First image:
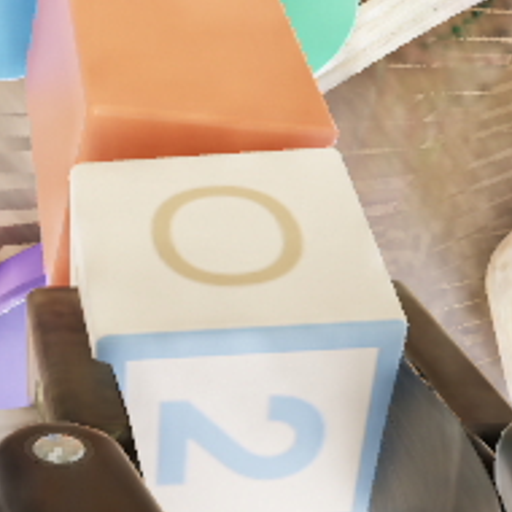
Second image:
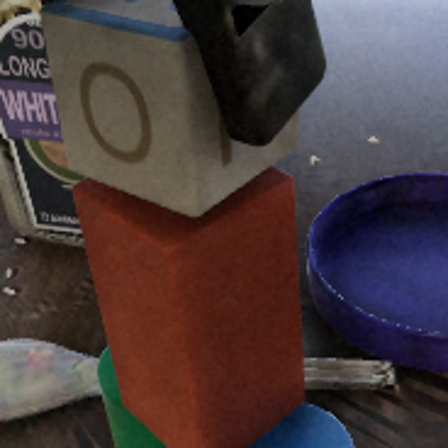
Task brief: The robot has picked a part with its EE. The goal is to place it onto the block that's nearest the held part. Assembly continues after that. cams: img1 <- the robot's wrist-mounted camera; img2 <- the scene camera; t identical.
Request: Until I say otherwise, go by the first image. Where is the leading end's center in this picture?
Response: (197, 254)
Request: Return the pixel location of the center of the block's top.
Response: (187, 223)
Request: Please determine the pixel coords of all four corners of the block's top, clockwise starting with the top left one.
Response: (88, 105), (343, 130), (277, 330), (45, 308)
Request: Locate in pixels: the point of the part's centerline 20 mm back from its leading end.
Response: (225, 369)
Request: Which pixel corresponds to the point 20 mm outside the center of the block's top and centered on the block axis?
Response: (214, 328)
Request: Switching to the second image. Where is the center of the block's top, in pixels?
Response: (181, 179)
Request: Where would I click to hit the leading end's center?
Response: (186, 159)
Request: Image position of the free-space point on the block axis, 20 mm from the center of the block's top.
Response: (166, 78)
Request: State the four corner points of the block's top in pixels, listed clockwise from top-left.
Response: (67, 184), (193, 123), (297, 174), (165, 250)
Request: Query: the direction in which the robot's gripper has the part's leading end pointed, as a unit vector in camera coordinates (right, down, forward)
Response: [0.05, 0.86, 0.51]
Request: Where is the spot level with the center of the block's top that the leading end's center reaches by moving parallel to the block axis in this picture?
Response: (187, 171)
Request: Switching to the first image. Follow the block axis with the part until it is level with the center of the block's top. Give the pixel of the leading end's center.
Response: (194, 242)
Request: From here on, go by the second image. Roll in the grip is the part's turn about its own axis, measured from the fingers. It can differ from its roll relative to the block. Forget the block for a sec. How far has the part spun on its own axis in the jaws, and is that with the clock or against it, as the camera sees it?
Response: 3 degrees against the clock
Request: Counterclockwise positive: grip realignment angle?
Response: -3°
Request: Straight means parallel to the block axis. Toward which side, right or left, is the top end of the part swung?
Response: right
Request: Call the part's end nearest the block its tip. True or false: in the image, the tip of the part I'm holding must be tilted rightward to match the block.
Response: True
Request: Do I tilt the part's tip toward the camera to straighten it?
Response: No.
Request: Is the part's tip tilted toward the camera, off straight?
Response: Yes.
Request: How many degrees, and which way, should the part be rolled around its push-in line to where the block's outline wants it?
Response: 11° clockwise.
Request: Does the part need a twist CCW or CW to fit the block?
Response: It needs an 11° twist CW.
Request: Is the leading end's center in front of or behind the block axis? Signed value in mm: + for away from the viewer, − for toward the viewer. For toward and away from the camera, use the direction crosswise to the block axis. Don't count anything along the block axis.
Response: +2.6
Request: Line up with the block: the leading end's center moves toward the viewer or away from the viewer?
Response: Toward
